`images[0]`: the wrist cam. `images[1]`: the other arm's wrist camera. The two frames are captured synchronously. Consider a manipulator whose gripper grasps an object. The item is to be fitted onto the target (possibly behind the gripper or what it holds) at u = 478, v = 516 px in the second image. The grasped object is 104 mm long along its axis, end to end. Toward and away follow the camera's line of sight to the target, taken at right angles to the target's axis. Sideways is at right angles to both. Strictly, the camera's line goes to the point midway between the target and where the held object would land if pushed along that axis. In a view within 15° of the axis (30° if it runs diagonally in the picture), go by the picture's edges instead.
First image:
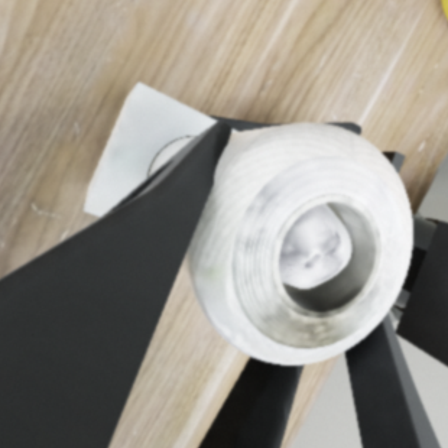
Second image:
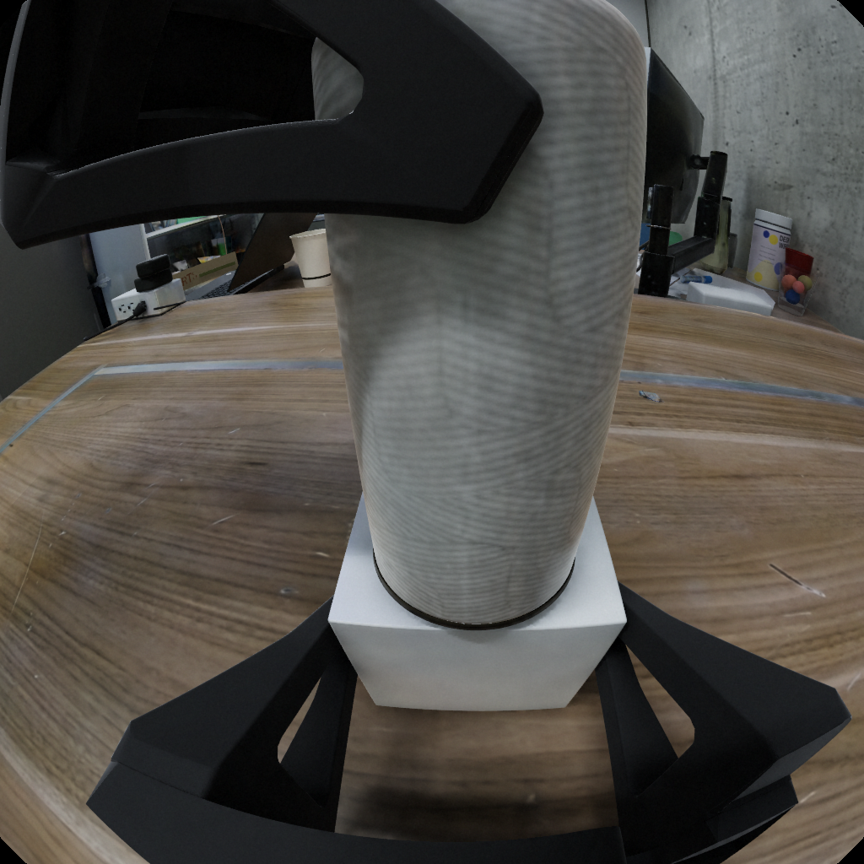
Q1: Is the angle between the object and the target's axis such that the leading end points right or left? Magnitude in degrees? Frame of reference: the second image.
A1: left, 0.7°
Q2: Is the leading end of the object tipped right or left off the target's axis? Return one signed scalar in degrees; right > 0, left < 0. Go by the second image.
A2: -0.7
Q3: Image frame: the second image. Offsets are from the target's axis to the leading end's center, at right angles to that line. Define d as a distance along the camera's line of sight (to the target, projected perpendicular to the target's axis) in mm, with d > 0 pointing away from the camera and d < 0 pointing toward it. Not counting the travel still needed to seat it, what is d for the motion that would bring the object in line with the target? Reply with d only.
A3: 11.2
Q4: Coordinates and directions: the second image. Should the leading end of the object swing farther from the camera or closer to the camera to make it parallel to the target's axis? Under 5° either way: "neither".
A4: neither
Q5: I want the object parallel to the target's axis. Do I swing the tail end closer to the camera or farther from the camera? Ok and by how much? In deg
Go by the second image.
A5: closer, 3.5°
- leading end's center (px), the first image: (194,183)
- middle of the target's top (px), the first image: (174,172)
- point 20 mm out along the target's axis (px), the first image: (184,178)
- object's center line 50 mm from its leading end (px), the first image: (228,202)
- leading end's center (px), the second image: (474,543)
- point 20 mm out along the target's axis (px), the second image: (480,456)
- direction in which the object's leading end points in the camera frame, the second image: [0.03, 0.85, 0.53]
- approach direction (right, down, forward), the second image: [0.05, 0.82, 0.58]
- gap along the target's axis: 2.7 mm
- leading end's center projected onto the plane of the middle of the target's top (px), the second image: (474,550)
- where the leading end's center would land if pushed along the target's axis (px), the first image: (192,182)
